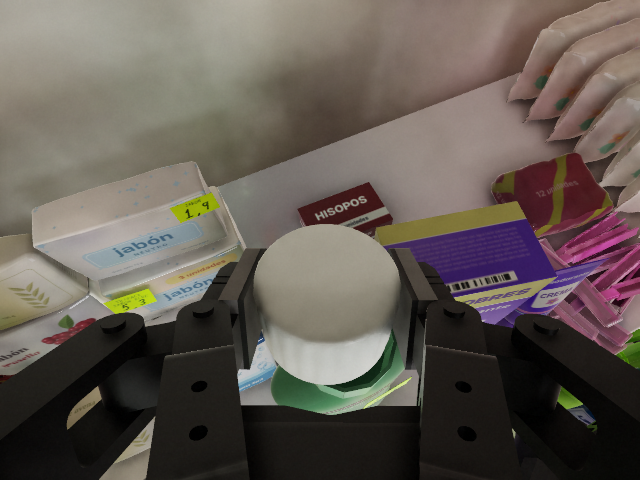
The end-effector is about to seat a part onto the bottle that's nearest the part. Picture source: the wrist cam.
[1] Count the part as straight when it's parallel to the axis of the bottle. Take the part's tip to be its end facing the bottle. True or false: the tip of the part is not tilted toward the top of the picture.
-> True
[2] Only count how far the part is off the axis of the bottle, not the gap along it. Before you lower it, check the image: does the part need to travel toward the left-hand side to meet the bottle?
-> No
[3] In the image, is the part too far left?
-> Yes
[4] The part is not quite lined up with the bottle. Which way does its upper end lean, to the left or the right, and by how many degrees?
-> To the right, 2.1°
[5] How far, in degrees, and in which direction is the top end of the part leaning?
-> 2.1° to the right
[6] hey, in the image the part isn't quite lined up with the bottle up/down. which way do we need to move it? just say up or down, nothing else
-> down
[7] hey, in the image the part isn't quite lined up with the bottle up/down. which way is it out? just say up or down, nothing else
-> up
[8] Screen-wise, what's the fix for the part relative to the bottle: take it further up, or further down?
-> Take it further down on the screen.
